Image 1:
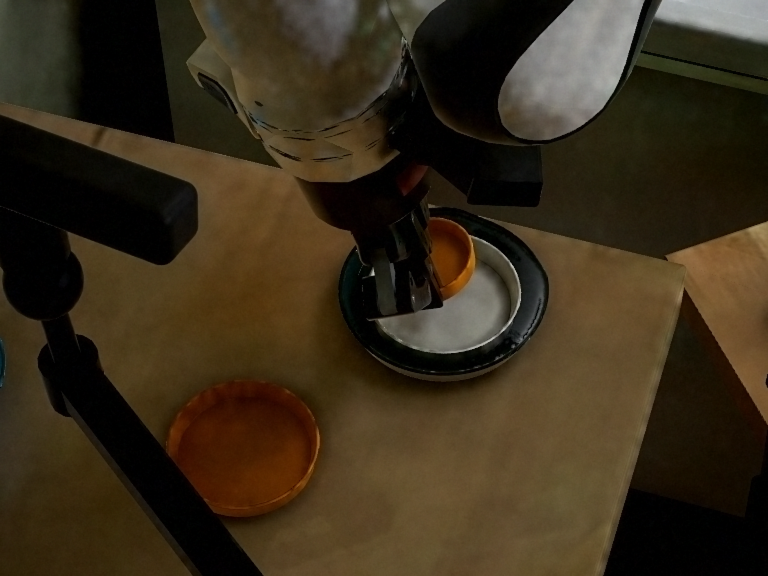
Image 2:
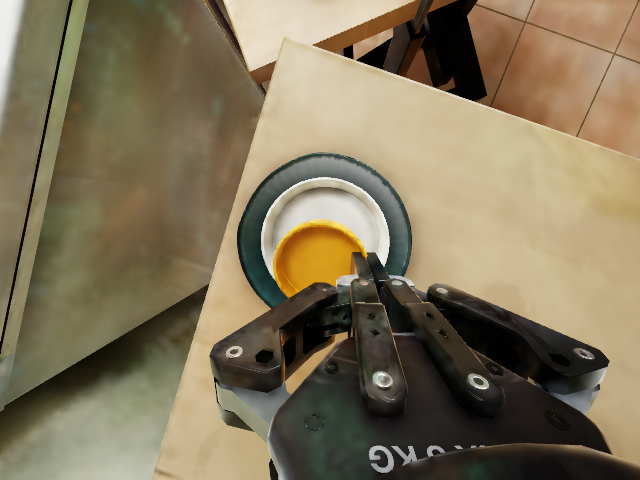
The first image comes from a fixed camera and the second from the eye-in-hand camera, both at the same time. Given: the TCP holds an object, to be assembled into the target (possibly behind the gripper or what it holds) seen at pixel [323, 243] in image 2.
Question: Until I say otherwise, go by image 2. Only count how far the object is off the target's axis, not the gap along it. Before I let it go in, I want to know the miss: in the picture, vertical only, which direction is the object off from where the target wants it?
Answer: Down
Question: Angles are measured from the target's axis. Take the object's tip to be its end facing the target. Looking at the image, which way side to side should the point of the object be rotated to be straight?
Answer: Left
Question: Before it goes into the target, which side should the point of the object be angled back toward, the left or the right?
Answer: It should be angled back toward the left.
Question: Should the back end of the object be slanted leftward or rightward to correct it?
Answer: It should be slanted rightward.
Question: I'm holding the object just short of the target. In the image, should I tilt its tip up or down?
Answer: Down
